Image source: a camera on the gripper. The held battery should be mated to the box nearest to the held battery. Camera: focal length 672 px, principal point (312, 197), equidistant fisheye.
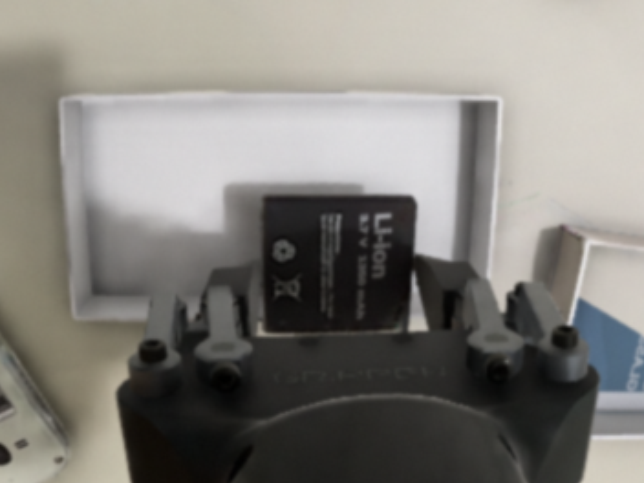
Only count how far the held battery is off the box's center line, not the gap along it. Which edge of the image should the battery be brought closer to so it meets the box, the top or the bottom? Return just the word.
top
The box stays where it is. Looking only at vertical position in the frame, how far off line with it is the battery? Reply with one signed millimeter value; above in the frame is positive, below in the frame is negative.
-17.0 mm
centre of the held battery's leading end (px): (336, 262)
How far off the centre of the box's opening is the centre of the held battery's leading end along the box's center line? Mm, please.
Hard to tell from nearly end-on: roughly 0 to 19 mm. A look from the side would help.
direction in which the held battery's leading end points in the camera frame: [-0.01, -0.30, 0.95]
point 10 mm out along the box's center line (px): (281, 218)
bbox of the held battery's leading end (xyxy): [260, 192, 415, 326]
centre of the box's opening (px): (280, 211)
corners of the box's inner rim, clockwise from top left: (61, 100), (498, 100), (485, 313), (76, 316)
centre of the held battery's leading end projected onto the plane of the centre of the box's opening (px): (334, 256)
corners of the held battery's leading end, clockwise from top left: (260, 192), (415, 194), (405, 326), (262, 325)
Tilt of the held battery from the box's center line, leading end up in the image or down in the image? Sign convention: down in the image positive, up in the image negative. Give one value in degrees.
-6
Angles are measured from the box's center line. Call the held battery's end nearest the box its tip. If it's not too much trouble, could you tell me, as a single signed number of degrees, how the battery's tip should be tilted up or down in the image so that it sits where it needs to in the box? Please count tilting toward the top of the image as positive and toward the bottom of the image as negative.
-6°
